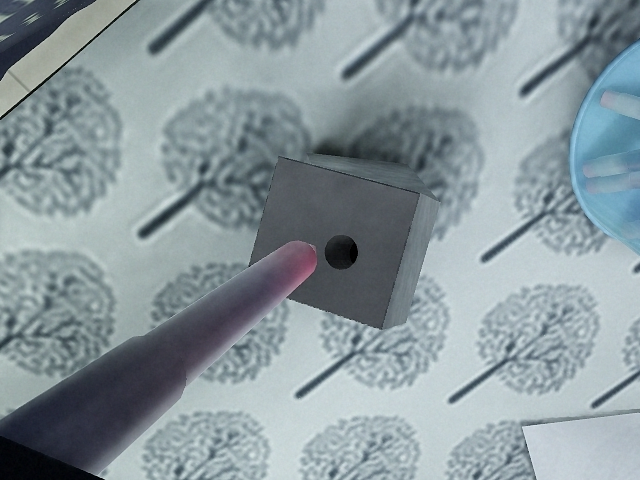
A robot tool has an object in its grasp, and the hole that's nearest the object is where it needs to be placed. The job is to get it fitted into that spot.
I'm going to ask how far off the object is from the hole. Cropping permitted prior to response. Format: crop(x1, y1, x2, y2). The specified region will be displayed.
crop(230, 170, 390, 330)
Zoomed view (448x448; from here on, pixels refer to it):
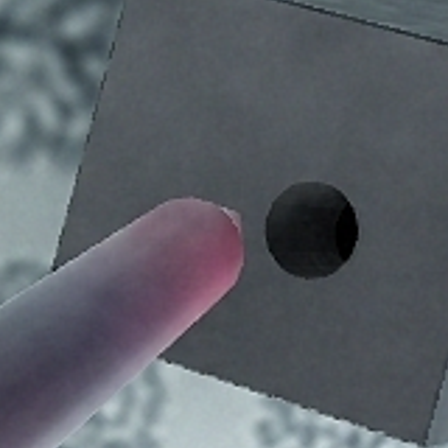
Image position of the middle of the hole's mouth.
(311, 230)
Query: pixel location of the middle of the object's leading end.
(230, 221)
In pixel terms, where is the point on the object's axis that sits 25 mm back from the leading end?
(163, 271)
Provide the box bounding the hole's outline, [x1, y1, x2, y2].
[264, 181, 358, 278]
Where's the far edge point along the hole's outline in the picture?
(264, 226)
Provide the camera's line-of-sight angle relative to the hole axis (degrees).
18
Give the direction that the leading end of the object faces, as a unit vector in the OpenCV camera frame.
[0.19, -0.14, 0.97]
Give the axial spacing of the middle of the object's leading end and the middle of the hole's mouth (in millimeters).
22.6
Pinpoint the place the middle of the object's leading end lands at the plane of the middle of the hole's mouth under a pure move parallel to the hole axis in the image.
(309, 227)
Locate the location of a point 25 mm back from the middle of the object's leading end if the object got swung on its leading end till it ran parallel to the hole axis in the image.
(117, 212)
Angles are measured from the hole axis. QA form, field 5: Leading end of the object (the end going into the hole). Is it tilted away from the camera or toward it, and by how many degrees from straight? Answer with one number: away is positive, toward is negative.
9°
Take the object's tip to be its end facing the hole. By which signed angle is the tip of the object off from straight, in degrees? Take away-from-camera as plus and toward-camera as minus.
+9°
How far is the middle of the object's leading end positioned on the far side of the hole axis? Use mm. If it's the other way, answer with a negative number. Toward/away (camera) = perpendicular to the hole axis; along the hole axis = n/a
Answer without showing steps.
+0.2
